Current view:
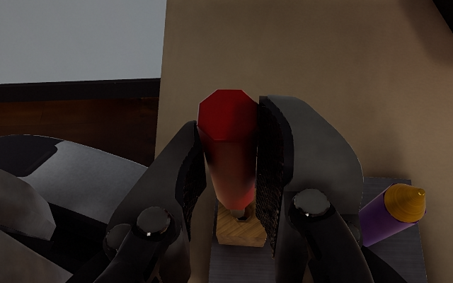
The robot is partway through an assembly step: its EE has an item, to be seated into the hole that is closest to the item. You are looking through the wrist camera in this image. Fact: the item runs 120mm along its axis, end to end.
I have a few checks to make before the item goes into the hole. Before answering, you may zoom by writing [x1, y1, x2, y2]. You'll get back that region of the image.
[180, 170, 280, 270]
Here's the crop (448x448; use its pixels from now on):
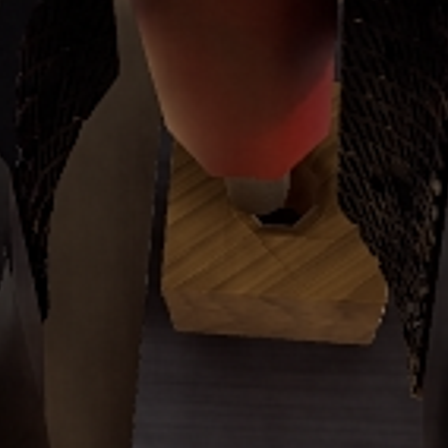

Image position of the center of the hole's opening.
[279, 185]

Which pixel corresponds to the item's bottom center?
[257, 185]

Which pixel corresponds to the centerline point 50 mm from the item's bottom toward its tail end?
[246, 73]

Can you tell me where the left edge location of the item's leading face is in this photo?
[226, 185]

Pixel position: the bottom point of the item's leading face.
[258, 216]

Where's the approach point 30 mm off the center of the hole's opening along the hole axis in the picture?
[280, 122]

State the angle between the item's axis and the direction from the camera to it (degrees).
14 degrees

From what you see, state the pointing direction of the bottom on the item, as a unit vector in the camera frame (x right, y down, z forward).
[0.05, 0.42, 0.91]

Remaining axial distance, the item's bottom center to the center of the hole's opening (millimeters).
Can't tell exactly when looking along the axis: roughly 0 to 16 mm. A look from the side would help.

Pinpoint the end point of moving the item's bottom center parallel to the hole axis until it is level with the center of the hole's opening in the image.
[257, 188]

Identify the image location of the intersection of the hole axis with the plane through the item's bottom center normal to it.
[279, 182]

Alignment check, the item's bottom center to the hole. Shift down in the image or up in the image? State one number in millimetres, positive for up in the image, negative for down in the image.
0.4

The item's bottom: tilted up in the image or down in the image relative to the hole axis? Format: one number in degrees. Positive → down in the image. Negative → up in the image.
-1

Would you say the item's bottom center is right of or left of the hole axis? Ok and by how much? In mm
Left, 2.9 mm

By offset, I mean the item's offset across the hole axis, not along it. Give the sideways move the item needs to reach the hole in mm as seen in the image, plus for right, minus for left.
+2.9 mm
